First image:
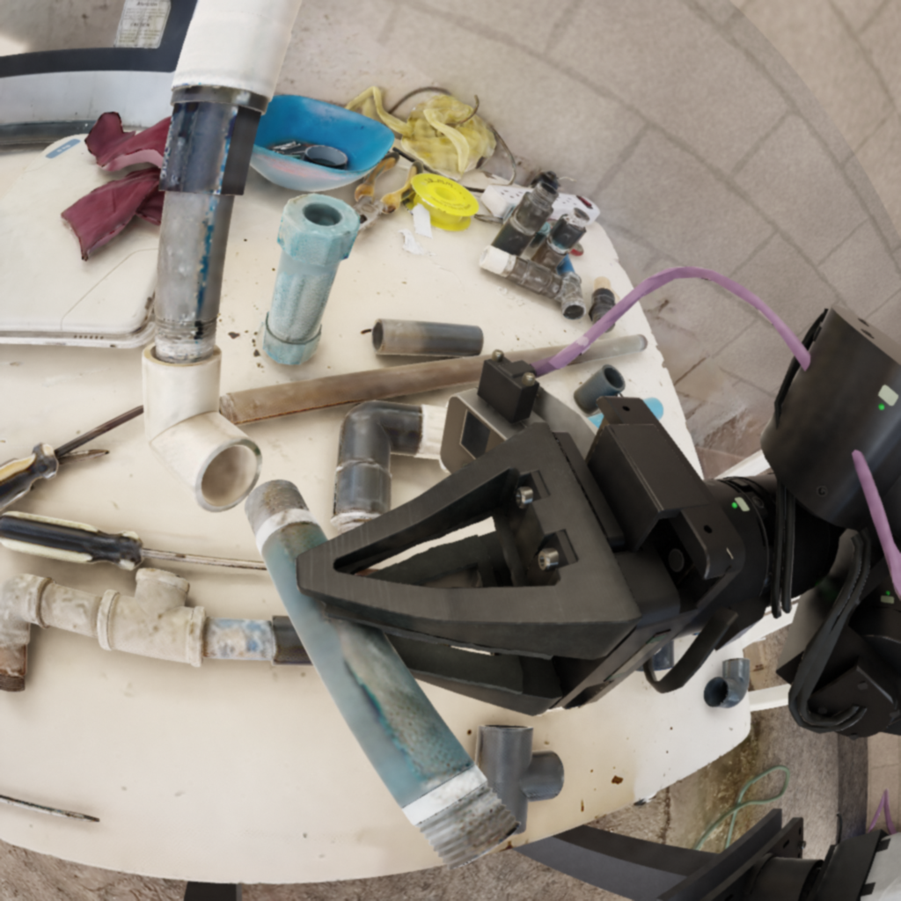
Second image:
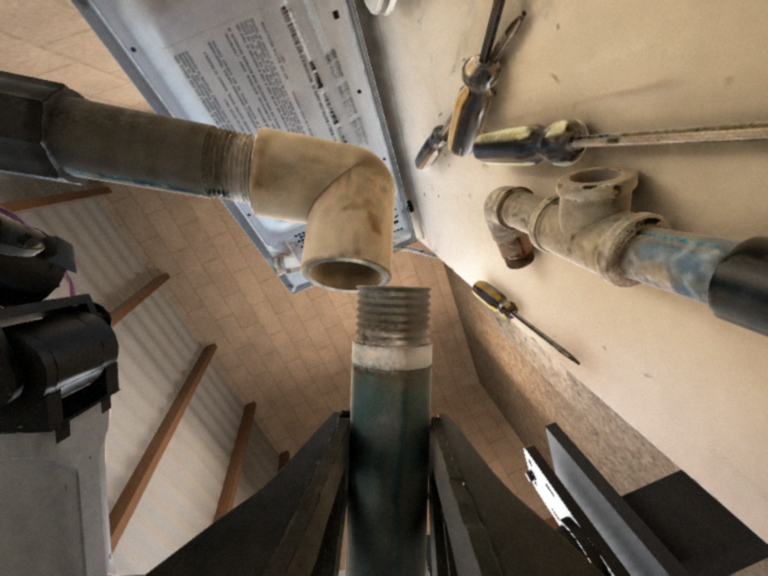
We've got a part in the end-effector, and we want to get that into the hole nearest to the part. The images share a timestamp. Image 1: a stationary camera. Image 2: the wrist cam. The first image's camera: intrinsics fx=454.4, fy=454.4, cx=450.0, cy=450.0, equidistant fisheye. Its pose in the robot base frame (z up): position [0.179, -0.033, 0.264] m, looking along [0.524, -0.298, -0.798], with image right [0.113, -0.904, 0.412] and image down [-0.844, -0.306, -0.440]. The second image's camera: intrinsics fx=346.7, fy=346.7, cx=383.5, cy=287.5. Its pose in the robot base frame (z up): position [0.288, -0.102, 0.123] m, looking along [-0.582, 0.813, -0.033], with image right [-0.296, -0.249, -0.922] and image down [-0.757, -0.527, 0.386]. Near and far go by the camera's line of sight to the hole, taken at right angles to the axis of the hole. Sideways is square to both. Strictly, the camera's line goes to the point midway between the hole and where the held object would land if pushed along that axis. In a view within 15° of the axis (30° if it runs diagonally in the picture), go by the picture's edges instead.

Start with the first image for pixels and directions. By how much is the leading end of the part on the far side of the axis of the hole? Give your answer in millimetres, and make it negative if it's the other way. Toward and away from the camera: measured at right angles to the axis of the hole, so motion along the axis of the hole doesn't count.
17.4

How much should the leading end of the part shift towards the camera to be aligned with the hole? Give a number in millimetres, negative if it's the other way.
17.4

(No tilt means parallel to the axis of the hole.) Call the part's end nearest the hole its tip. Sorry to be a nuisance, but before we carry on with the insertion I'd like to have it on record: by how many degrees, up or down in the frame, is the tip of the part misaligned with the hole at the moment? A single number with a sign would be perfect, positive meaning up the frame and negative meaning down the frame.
+19.1°

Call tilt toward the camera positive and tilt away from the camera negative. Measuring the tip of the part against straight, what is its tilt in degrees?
-8.9°

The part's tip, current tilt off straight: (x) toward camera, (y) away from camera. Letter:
y

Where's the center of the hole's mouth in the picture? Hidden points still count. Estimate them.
(229, 476)

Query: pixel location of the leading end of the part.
(271, 501)

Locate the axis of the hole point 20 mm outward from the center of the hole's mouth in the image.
(268, 510)

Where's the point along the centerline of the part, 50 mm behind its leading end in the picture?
(334, 623)

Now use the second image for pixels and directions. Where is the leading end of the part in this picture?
(393, 286)

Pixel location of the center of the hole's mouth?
(346, 277)

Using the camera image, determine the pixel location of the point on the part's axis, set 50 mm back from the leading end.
(388, 474)

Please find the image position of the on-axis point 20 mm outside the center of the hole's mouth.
(340, 342)

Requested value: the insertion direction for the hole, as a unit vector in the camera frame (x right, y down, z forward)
[0.05, -0.93, 0.36]

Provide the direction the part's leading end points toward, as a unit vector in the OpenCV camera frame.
[0.03, -1.00, 0.01]

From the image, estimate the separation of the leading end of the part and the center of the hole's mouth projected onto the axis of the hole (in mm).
6.4 mm

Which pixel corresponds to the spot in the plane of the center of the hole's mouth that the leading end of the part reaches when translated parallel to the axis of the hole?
(394, 264)

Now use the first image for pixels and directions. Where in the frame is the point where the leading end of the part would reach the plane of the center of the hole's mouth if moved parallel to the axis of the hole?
(260, 491)

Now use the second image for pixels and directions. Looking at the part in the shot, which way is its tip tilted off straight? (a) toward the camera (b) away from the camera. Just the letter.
a

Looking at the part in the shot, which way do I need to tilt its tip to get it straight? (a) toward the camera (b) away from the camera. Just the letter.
b
